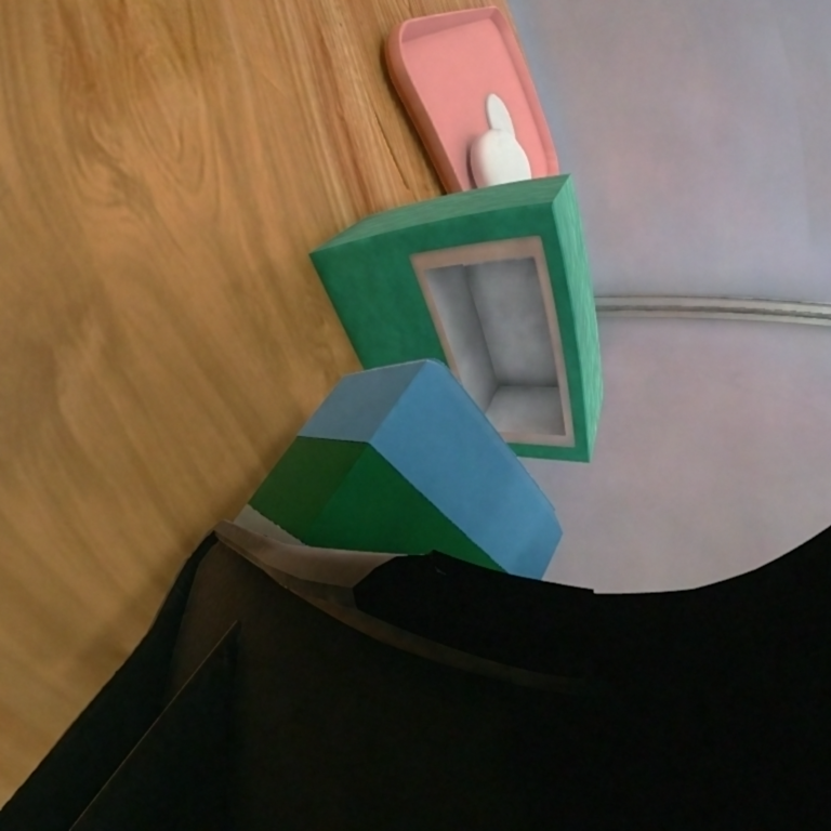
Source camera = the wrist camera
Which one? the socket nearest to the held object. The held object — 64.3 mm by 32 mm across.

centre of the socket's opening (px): (502, 358)
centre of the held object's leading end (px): (470, 445)
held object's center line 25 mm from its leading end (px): (420, 528)
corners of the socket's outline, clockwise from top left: (422, 269), (534, 255), (566, 435), (477, 429)
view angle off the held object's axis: 65 degrees
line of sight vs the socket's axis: 39 degrees
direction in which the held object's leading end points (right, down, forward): [0.51, -0.75, 0.41]
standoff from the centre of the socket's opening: 40.3 mm
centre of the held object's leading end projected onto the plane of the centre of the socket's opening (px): (512, 355)

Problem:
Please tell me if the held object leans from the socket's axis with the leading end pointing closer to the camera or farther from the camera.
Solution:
closer

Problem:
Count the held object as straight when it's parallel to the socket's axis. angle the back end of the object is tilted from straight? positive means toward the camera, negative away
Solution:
-13°

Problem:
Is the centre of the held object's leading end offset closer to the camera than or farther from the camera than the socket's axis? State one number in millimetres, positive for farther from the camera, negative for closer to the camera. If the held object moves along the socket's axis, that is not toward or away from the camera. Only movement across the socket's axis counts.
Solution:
-3.1

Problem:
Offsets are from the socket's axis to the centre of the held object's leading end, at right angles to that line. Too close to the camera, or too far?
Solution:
Too close.

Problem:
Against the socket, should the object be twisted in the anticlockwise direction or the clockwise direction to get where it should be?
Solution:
clockwise

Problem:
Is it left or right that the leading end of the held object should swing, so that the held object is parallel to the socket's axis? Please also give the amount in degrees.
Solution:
left, 4 degrees
